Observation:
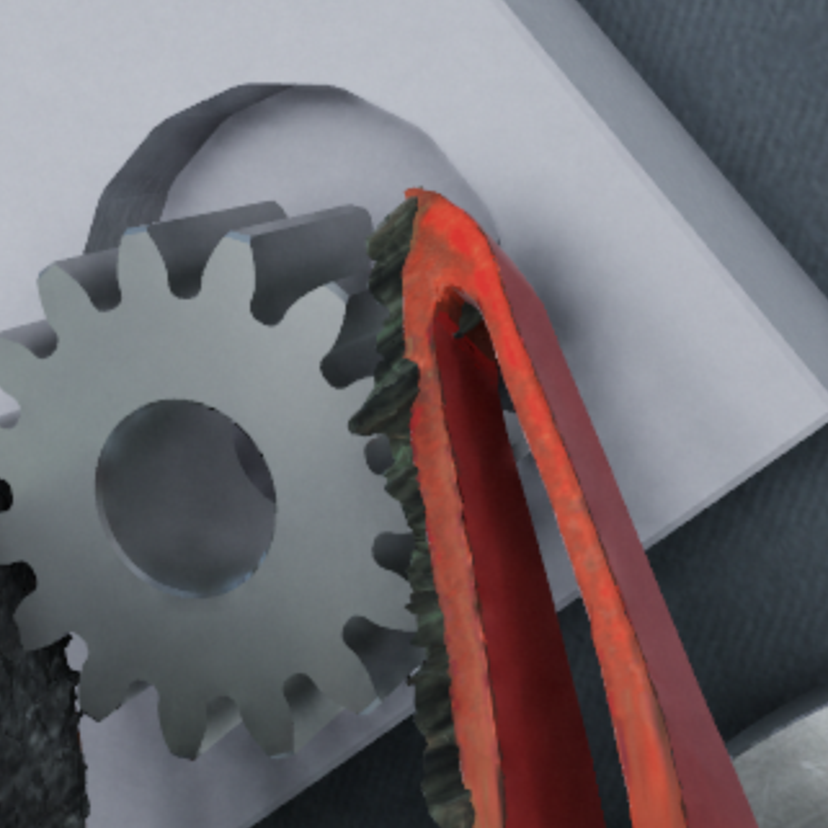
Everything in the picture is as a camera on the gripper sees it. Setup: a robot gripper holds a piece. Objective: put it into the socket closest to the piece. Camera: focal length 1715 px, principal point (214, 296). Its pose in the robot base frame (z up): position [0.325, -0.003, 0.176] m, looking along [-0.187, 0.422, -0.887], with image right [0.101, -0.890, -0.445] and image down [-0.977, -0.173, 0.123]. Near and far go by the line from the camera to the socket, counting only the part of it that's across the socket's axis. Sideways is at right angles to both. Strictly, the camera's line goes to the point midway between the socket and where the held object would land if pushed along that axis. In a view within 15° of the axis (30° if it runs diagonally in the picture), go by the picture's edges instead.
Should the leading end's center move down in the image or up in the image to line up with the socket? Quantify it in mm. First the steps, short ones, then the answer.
Leading end at (309, 433), socket at (283, 324)
Gap along the axis ≈ 8.2 mm
Pushed straight in, it lands at (344, 416)
Its miss has a component of 108.2 px down in the image
Scale that way ≈ 10.57 px/mm
Offset = 108.2 / 10.57 = 10.2 mm
So: Up, 10.2 mm
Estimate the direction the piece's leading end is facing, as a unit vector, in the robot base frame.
[0.01, 0.01, -1.00]
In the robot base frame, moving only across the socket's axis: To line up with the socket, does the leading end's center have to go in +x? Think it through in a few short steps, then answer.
Move down in the image ≈ -10.2 mm, along [-0.85, -0.52, 0.00]
Move away from the camera ≈ 2.1 mm, along [-0.52, 0.85, 0.00]
x: -10.2 × -0.85 + 2.1 × -0.52 = 7.6 mm
So: Yes
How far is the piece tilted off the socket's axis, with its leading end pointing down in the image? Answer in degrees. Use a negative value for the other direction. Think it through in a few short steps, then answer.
Leading end at (309, 433)
20 mm back along its center line: (212, 484)
If it were straight, that would be at (210, 482)
The difference has a component of 2.7 px down in the image
At about 12.6 px/mm, that's 2.7 / 12.6 = 0.2 mm
Its rear end leans asin(0.2 / 20) = 1° that way, so its leading end points up in the image
So: -1
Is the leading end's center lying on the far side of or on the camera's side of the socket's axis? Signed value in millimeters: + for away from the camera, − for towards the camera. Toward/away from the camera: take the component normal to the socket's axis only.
-2.1
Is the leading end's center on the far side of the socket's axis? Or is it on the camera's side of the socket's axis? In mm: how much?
Camera's side, 2.1 mm
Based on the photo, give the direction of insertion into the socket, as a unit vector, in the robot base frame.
[0.00, 0.00, -1.00]
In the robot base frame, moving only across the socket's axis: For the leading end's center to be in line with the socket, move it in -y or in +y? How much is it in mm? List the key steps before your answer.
Move down in the image ≈ -10.2 mm, along [-0.85, -0.52, 0.00]
Move away from the camera ≈ 2.1 mm, along [-0.52, 0.85, 0.00]
y: -10.2 × -0.52 + 2.1 × 0.85 = 7.1 mm
So: +y, 7.1 mm
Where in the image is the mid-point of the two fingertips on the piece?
(197, 370)
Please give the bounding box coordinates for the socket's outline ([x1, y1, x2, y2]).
[77, 83, 518, 559]
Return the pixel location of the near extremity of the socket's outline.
(499, 232)
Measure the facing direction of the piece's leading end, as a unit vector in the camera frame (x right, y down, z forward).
[0.44, -0.13, 0.89]
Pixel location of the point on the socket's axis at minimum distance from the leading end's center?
(246, 336)
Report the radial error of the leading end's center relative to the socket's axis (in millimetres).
10.5 mm
